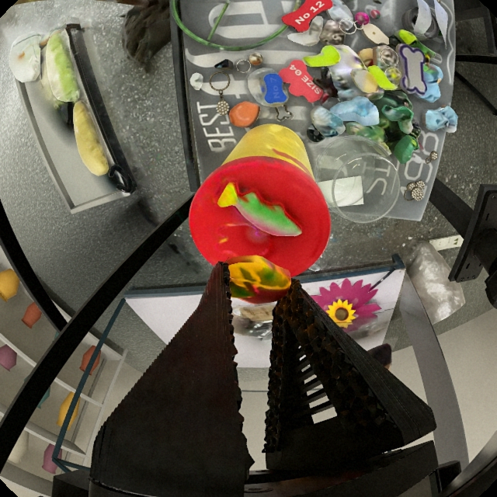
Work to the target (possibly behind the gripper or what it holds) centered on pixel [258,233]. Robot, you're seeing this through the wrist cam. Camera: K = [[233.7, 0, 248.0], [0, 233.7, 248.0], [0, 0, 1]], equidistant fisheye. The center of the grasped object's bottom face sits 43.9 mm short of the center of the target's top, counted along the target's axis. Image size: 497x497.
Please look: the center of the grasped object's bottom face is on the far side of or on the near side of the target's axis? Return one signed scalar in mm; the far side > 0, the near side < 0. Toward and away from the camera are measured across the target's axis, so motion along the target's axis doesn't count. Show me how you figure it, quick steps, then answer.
Leading end at [253, 277], target at [258, 233]
Gap along the axis ≈ 43.9 mm
Pushed straight on, it lands at [261, 223]
Its miss has a component of 10.9 px to the near side
Scale that way ≈ 1.41 px/mm
Offset = 10.9 / 1.41 = 7.7 mm
Answer: -7.7
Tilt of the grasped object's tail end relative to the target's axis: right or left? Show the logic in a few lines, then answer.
Leading end at [253, 277]
10 mm back along its center line: [252, 295]
If it were straight, that would be at [251, 295]
The difference has a component of 1.8 px right
At about 2.49 px/mm, that's 1.8 / 2.49 = 0.7 mm
Its tail end leans asin(0.7 / 10) = 4° that way, so its leading end points left
Answer: right
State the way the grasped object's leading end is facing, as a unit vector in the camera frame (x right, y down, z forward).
[0.05, -0.63, 0.78]
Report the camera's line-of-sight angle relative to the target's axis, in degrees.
35
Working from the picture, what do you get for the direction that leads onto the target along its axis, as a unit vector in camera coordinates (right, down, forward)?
[0.12, -0.62, 0.77]
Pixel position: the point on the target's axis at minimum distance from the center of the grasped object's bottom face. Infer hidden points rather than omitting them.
[249, 289]
